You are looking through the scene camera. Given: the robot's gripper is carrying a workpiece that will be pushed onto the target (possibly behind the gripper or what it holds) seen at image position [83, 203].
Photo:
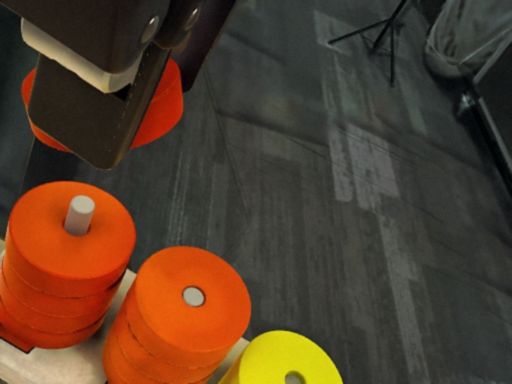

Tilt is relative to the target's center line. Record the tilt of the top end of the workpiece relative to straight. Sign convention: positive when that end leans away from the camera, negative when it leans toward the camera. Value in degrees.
8°
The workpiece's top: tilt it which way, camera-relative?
Toward the camera.
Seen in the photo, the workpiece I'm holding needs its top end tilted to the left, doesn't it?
No
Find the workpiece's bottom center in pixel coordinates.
(109, 113)
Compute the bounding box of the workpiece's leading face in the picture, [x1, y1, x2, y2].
[31, 79, 183, 155]
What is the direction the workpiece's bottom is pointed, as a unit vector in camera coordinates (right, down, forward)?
[0.01, 0.79, 0.61]
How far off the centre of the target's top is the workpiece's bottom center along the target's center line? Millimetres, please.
34.9 mm
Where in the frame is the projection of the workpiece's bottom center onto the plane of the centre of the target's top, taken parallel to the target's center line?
(81, 203)
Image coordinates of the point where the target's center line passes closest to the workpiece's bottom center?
(111, 114)
